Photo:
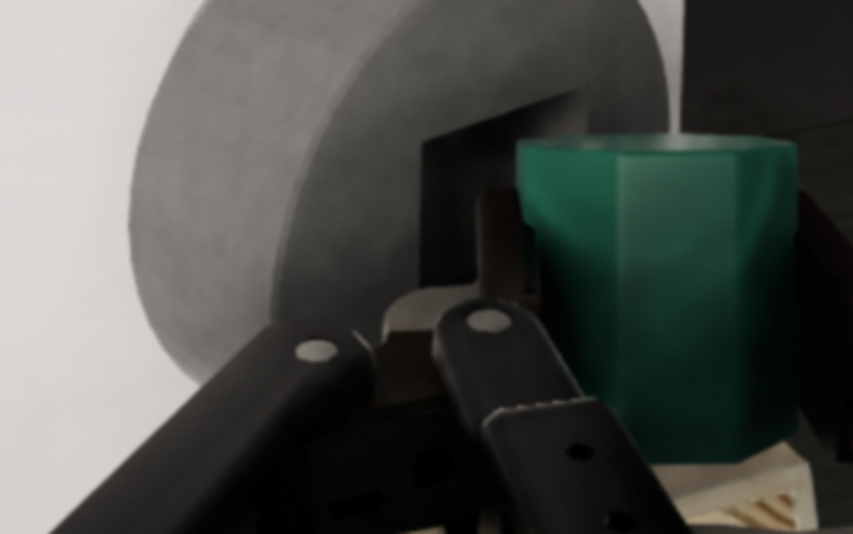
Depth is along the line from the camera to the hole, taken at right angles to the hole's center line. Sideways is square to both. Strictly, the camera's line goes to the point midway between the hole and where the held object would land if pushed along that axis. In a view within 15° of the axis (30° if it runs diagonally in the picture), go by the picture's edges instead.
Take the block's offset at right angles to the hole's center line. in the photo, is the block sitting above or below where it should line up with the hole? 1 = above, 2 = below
2
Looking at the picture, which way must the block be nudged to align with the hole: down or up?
Up
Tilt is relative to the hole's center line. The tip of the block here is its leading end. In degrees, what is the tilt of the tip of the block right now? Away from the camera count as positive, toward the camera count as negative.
+6°
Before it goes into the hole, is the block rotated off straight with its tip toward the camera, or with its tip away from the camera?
It's rotated with its tip away from the camera.
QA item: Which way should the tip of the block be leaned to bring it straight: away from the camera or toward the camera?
The tip should be leaned 6° toward the camera.
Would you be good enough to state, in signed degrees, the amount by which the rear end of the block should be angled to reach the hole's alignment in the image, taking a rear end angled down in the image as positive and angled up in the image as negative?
+12°
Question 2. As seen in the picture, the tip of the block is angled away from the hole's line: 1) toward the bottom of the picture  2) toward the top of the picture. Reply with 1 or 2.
1
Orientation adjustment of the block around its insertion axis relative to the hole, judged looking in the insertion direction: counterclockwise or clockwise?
counterclockwise
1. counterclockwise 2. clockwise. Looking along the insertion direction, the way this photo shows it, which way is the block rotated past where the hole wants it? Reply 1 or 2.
2
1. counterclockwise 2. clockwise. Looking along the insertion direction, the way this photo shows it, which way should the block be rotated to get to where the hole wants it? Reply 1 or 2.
1
